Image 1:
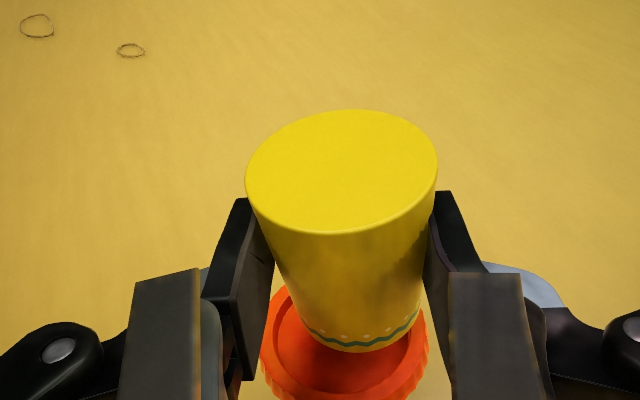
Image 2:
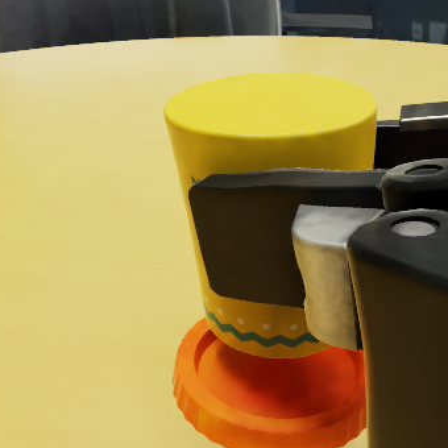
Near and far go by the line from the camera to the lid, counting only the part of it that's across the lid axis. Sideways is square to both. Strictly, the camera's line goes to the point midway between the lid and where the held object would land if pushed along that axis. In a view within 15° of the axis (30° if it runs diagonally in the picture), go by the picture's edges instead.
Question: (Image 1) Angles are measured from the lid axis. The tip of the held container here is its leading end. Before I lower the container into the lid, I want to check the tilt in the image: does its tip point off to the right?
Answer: Yes
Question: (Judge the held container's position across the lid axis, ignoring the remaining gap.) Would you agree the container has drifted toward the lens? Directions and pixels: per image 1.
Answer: No
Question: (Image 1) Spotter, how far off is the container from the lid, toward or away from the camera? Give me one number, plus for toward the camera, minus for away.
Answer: -3.7 mm
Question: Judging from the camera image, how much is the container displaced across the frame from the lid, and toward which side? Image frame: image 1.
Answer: 6.0 mm toward the right
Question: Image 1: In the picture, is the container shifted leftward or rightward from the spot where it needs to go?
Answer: It's shifted rightward.
